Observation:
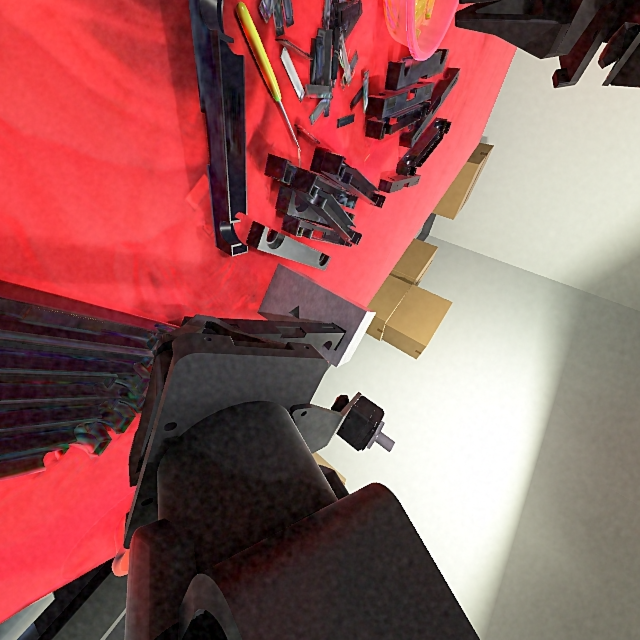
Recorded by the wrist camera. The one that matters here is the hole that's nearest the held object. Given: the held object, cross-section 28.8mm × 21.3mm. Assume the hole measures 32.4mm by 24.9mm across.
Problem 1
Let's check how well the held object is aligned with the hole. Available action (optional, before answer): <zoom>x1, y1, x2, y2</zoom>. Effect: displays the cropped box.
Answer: <zoom>280, 280, 380, 380</zoom>
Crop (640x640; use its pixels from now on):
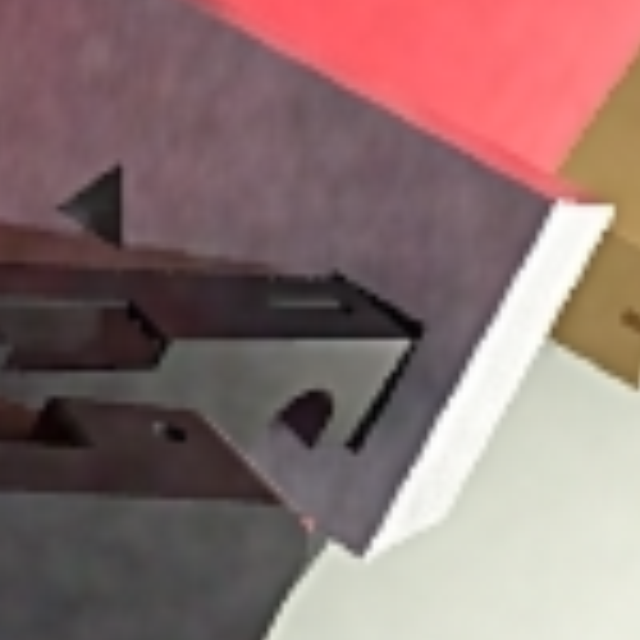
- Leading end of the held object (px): [343, 362]
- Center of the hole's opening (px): [345, 361]
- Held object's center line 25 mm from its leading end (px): [275, 364]
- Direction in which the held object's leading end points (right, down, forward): [0.59, 0.04, 0.80]
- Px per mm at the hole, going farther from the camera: 4.2
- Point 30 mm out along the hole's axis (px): [288, 372]
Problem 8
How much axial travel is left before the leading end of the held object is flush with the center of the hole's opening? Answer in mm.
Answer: Hard to tell from this far: about 0 to 21 mm. A closer look would help.
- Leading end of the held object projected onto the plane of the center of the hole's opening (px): [353, 360]
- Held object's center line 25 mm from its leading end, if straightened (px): [296, 371]
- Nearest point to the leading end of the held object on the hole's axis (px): [335, 363]
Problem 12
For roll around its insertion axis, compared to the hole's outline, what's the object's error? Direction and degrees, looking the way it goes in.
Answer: Clockwise 6.1°
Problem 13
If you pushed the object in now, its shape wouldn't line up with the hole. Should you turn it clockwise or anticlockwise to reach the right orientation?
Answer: Turn it anticlockwise.
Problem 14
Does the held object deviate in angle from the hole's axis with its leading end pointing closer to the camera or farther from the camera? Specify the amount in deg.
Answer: 10.3° closer
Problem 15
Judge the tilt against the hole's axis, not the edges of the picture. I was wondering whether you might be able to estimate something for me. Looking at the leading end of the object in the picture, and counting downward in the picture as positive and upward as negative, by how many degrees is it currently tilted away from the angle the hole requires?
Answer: +5.0°
